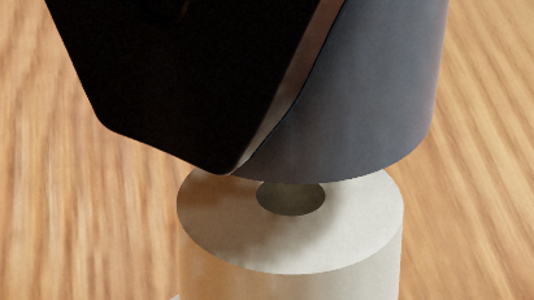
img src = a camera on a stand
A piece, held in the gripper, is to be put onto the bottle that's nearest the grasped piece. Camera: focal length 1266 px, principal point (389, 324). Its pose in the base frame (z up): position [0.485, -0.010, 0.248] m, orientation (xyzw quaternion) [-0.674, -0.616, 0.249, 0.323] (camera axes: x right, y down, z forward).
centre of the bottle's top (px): (290, 195)
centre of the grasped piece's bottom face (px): (286, 93)
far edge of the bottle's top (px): (291, 131)
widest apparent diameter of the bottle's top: 229 px
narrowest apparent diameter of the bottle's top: 136 px
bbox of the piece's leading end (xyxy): [134, 17, 432, 184]
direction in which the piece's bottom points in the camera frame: [-0.11, 0.72, 0.68]
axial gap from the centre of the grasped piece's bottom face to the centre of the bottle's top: 13.4 mm
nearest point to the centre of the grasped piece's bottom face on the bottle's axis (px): (292, 95)

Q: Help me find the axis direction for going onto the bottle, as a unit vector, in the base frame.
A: [0.00, 0.00, -1.00]

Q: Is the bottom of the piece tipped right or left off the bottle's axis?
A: left

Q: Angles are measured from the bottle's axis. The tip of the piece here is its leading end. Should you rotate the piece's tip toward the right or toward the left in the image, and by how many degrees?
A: Toward the right, 3°

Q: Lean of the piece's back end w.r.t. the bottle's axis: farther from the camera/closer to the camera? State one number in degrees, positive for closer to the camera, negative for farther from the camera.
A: 1

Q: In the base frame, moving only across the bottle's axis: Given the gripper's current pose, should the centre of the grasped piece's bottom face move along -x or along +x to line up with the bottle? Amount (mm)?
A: 0.3 mm +x

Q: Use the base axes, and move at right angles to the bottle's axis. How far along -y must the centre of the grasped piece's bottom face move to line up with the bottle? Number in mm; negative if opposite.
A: -0.6
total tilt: 3°
